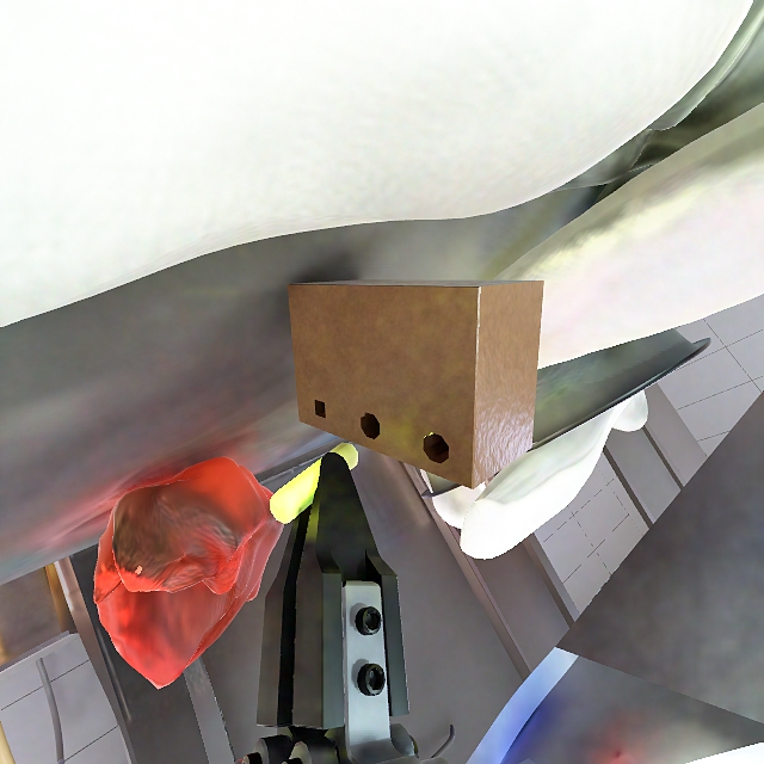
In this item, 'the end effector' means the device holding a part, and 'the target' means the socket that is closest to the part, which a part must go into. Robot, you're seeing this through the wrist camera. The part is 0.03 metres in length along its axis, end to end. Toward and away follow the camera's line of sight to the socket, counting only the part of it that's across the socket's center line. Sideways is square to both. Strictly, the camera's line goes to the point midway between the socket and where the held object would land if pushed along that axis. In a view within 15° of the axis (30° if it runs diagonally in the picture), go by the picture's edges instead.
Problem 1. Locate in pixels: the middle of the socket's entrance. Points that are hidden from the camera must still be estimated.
[370, 425]
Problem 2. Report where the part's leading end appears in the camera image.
[349, 452]
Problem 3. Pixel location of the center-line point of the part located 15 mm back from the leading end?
[317, 478]
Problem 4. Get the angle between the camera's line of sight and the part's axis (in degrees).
51
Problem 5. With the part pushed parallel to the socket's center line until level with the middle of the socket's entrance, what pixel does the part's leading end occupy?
[375, 441]
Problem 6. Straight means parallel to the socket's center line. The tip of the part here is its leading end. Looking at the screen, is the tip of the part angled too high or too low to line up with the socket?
Too high
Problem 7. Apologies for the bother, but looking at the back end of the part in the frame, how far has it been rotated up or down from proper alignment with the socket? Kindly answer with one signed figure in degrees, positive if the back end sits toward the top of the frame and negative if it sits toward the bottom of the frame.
-11°
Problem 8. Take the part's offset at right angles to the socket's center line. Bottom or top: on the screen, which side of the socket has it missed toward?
bottom
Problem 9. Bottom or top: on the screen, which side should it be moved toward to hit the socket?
top
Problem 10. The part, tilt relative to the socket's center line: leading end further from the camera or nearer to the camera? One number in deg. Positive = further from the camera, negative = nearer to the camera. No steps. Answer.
5
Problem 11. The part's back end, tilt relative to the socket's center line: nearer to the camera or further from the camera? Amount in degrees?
5° nearer
